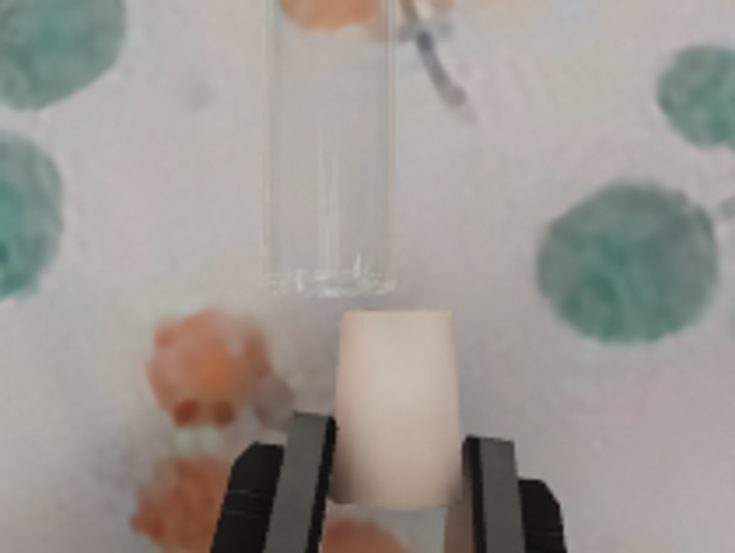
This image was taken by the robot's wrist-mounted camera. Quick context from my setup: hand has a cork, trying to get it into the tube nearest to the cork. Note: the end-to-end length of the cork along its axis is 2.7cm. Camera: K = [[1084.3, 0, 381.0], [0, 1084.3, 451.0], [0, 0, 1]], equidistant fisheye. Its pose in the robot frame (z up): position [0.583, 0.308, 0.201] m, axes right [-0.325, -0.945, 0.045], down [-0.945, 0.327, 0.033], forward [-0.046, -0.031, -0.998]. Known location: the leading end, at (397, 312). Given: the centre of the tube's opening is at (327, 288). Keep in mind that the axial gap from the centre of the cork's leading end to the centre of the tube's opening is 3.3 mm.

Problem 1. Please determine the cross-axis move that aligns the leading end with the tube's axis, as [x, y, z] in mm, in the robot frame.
[3.3, 9.5, 0.8]
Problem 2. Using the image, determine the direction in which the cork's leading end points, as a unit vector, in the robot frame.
[0.94, -0.33, 0.04]
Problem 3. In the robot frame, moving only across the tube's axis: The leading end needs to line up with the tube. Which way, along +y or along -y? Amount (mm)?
9.5 mm +y
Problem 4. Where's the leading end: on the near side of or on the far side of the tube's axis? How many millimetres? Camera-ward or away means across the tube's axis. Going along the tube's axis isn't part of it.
Hard to tell from this view: somewhere between 9.0 mm to the near side and 8.0 mm to the far side. A closer look or another angle would help.
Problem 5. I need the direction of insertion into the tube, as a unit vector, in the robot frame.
[0.94, -0.33, 0.00]
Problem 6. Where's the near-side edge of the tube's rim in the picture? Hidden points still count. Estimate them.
(325, 280)
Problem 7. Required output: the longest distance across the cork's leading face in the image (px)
113
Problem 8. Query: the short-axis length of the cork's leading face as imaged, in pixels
7
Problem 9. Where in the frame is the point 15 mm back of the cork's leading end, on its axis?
(396, 417)
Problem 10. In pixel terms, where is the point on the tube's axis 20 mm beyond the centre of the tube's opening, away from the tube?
(326, 429)
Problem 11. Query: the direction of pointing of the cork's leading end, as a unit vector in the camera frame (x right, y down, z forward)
[0.01, -1.00, -0.07]
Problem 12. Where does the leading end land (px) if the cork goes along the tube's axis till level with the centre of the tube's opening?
(397, 289)
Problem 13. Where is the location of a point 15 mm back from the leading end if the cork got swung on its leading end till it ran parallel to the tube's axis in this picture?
(397, 417)
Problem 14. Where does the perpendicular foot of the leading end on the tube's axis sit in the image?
(327, 311)
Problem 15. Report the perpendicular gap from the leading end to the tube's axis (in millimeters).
10.1
